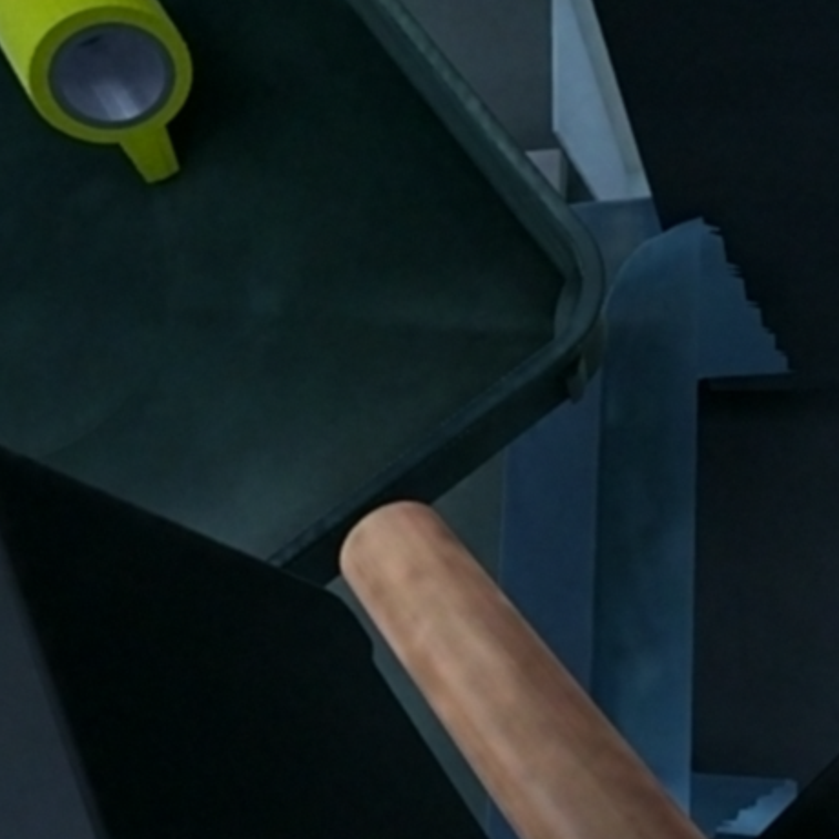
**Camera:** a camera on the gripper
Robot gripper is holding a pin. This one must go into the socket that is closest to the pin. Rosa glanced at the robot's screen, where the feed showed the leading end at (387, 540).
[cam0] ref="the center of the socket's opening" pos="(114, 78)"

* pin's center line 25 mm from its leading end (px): (444, 615)

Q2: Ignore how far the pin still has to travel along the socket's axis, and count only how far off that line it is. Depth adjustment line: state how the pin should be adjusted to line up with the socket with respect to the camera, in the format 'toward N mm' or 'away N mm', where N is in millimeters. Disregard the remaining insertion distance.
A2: toward 1.5 mm

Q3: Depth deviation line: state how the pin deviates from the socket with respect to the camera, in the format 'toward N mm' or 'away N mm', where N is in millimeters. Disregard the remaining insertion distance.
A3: away 1.5 mm
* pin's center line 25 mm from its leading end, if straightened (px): (445, 634)
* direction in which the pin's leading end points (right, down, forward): [-0.58, -0.61, 0.54]
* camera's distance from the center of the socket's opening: 28.7 cm

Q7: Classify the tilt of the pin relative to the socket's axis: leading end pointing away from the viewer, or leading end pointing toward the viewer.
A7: away

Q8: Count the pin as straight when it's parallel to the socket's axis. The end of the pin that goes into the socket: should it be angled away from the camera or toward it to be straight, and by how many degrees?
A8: Toward the camera, 20°

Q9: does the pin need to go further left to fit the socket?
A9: no

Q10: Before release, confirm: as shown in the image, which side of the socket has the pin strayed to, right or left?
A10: Left
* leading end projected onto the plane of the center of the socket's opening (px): (110, 86)
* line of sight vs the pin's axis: 50°
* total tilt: 20°
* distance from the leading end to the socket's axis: 2.4 mm
